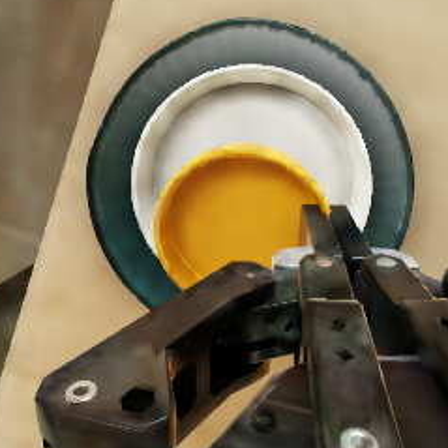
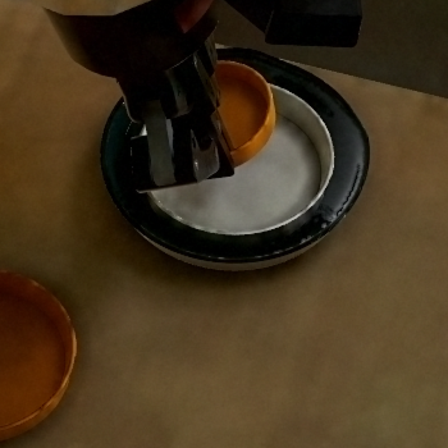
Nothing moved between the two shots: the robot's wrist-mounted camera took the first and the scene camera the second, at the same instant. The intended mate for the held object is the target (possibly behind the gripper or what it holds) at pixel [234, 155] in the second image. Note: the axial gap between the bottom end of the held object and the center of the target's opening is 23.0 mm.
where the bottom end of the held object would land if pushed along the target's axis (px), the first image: (247, 210)
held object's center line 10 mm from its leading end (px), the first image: (242, 234)
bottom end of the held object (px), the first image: (244, 222)

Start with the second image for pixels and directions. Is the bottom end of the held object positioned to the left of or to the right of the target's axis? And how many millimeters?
9.3 mm left

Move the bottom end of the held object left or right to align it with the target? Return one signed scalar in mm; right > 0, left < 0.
9.3

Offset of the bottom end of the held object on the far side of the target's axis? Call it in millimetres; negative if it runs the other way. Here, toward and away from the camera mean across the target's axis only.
0.3
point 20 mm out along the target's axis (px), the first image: (247, 195)
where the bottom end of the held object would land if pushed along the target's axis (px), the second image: (215, 154)

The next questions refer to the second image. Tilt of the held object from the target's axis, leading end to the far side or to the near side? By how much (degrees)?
1 deg to the near side
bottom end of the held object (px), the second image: (215, 125)
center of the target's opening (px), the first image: (249, 187)
